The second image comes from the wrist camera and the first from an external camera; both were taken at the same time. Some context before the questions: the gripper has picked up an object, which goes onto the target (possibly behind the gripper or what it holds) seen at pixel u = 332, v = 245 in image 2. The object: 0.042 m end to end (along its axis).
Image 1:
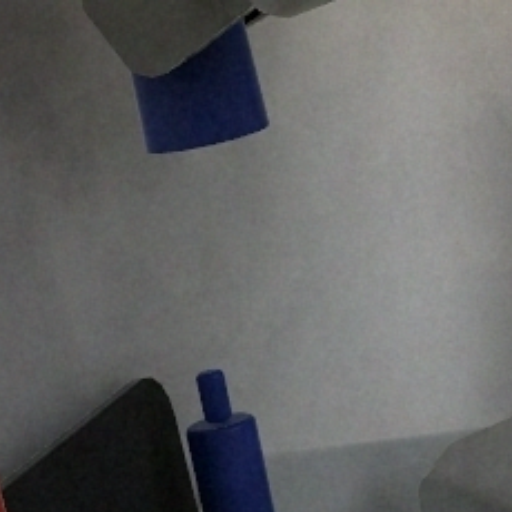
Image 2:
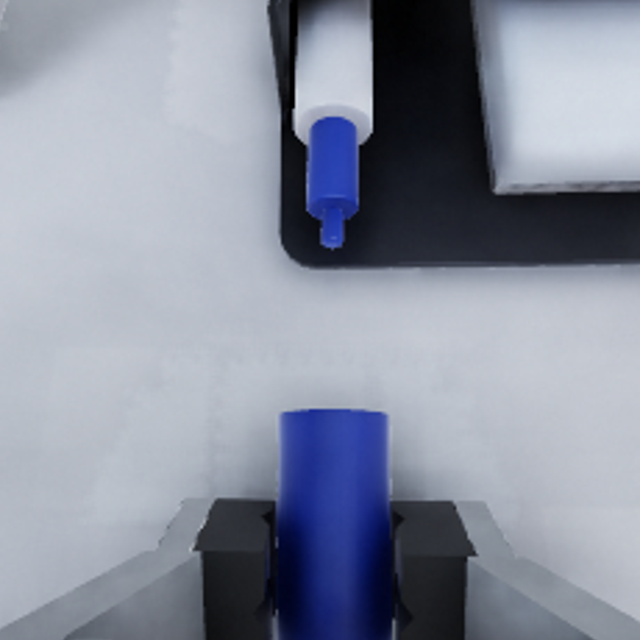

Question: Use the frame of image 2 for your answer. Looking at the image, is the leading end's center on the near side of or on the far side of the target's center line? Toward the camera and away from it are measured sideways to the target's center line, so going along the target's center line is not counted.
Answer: near side
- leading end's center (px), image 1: (207, 137)
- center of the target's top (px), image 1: (208, 371)
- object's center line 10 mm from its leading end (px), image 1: (193, 72)
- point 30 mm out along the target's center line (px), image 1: (163, 182)
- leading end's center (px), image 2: (333, 415)
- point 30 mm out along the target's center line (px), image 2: (333, 391)
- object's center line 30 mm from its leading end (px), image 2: (334, 615)
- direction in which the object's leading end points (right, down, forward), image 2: [0.01, -0.95, 0.31]
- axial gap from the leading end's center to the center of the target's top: 35.5 mm
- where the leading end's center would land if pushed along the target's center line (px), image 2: (331, 226)
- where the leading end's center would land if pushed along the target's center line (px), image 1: (260, 363)
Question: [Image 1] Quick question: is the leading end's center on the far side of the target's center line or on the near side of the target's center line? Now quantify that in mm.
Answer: near side, 3.2 mm
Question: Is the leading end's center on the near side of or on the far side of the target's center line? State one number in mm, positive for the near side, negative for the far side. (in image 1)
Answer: 3.2
